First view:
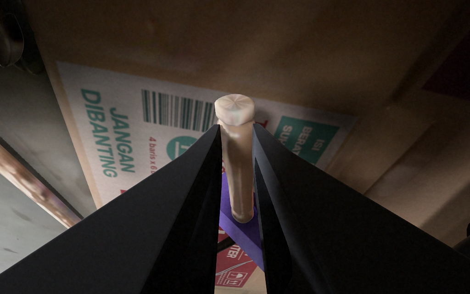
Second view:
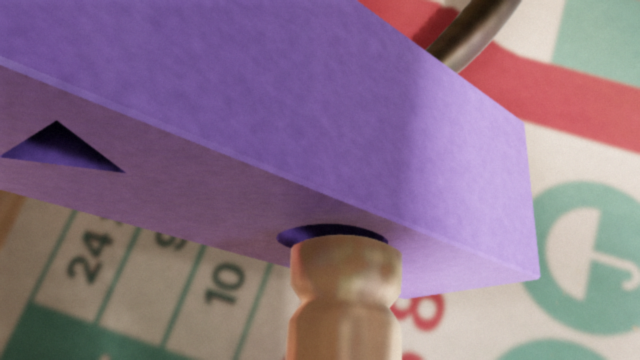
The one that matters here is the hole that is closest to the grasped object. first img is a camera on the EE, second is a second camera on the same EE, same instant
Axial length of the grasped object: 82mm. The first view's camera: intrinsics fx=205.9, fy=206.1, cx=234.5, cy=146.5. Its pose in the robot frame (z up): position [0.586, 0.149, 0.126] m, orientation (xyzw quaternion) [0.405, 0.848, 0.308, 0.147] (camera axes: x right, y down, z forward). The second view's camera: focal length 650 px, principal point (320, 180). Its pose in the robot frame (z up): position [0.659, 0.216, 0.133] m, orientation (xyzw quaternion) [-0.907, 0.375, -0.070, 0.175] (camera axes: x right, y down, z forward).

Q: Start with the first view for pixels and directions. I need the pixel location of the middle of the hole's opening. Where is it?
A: (245, 211)

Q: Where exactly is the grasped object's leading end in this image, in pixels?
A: (242, 213)

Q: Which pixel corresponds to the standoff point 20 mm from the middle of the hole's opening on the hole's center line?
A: (243, 192)

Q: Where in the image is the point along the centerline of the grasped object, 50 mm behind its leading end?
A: (238, 158)

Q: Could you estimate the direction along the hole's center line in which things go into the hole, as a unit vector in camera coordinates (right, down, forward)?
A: [0.09, 0.76, 0.64]

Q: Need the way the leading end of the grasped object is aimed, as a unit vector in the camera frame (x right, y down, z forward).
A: [0.07, 0.76, 0.64]

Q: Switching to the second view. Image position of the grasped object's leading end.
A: (347, 249)

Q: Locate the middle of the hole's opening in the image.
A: (332, 241)

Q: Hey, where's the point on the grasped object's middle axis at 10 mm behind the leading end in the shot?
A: (345, 325)

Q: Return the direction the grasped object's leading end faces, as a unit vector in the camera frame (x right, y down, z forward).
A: [0.04, -0.93, 0.37]

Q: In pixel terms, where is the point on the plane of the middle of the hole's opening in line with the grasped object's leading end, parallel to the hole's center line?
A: (347, 235)

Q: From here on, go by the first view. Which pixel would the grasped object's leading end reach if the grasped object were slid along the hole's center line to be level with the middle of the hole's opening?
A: (242, 214)

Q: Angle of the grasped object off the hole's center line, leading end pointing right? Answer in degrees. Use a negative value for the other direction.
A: -1

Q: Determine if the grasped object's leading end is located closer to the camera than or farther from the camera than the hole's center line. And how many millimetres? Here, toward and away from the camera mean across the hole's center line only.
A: Closer, 3 mm

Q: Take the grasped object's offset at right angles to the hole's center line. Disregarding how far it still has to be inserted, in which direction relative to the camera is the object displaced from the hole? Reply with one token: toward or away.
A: toward

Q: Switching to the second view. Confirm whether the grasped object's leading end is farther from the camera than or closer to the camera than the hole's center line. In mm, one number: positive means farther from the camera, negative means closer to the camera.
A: -3
